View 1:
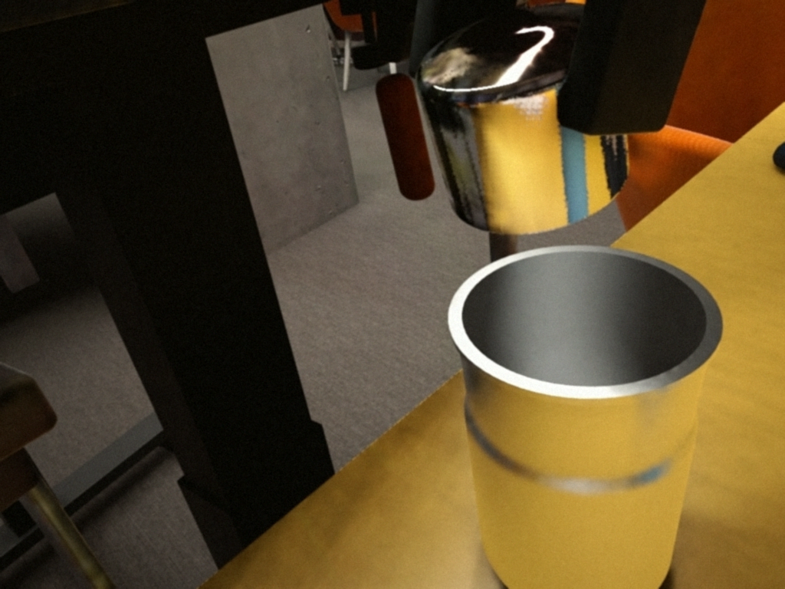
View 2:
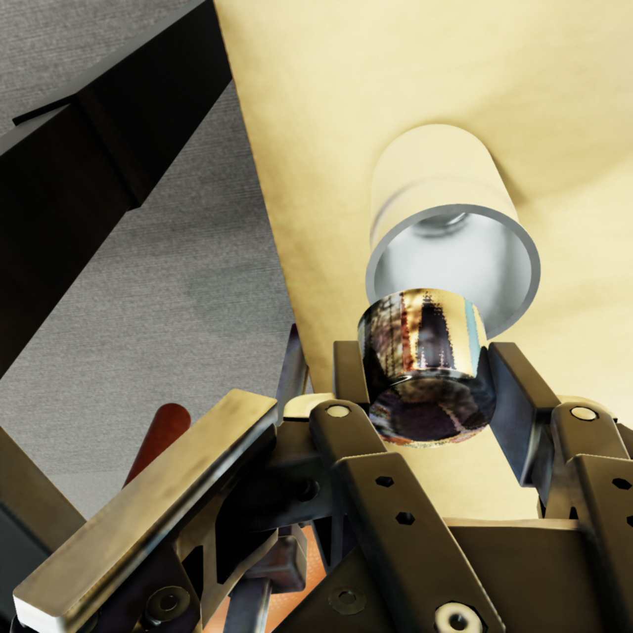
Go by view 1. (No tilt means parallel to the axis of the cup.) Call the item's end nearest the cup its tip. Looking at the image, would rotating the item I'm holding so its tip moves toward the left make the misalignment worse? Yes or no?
No
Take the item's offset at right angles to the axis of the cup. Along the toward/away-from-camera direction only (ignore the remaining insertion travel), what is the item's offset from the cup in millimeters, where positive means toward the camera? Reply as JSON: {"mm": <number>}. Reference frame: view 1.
{"mm": -8.4}
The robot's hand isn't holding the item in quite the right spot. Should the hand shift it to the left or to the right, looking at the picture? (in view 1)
It should shift it to the right.
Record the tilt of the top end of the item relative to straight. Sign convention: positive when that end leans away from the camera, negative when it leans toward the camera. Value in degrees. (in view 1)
-9°
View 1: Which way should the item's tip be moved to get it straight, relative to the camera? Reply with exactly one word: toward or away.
toward
